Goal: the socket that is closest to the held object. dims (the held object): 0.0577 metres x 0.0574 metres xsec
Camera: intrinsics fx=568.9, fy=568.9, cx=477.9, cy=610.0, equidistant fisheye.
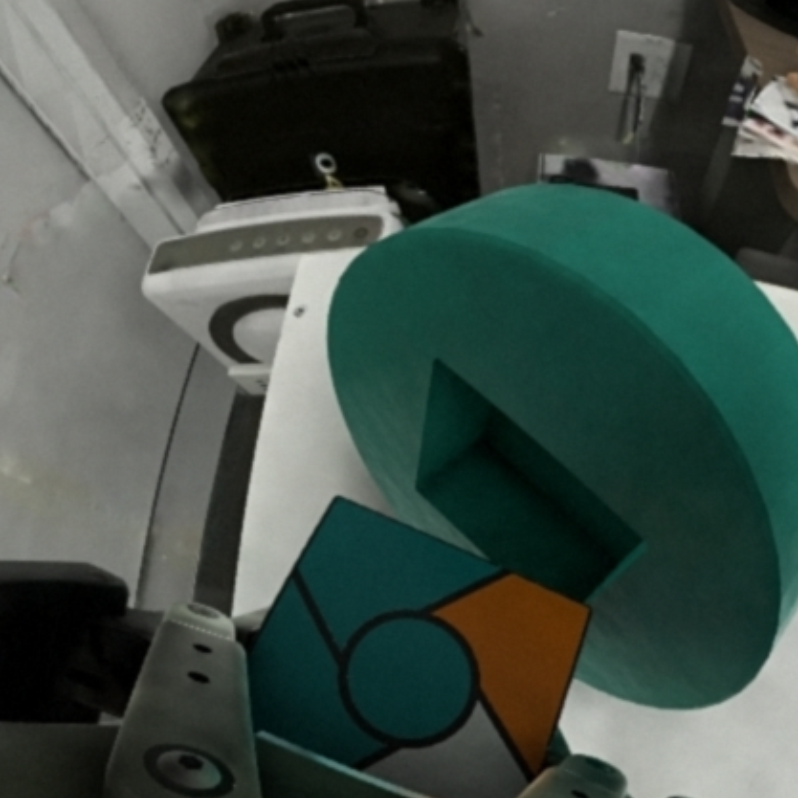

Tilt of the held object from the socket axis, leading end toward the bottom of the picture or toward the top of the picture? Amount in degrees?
Up, 21°
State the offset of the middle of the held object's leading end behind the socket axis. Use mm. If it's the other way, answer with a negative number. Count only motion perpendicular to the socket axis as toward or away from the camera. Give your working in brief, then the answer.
Leading end at [442, 601], socket at [507, 510]
Gap along the axis ≈ 28.2 mm
Pushed straight in, it lands at [518, 530]
Its miss has a component of 5.8 px away from the viewer
Scale that way ≈ 1.79 px/mm
Offset = 5.8 / 1.79 = 3.2 mm
Final answer: +3.2
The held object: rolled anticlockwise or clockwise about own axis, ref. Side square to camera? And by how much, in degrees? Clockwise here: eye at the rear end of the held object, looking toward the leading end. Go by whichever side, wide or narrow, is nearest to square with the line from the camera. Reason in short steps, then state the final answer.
Across its leading end, its midline runs from [335, 553] to [549, 648]
Square to the camera, that would run from [335, 554] to [549, 648]
So it's rolled about 0°
Final answer: 0°
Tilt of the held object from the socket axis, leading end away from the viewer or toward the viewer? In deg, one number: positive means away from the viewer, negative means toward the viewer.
+9
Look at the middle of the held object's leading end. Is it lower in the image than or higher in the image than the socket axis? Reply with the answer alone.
Lower
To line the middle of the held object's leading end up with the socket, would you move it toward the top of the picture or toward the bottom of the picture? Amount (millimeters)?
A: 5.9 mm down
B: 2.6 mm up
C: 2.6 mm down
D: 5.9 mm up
D
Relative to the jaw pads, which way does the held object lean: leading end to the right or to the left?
Right
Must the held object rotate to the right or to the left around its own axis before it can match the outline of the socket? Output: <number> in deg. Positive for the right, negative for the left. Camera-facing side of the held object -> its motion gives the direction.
-1
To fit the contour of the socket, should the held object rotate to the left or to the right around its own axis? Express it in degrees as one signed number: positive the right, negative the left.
-1
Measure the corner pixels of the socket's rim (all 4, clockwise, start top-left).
[434, 355], [649, 546], [560, 627], [414, 489]
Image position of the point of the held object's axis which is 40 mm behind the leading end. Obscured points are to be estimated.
[376, 753]
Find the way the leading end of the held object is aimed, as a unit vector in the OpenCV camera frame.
[0.34, -0.84, 0.42]
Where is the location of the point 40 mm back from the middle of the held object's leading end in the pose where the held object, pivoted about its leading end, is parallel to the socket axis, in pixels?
[320, 715]
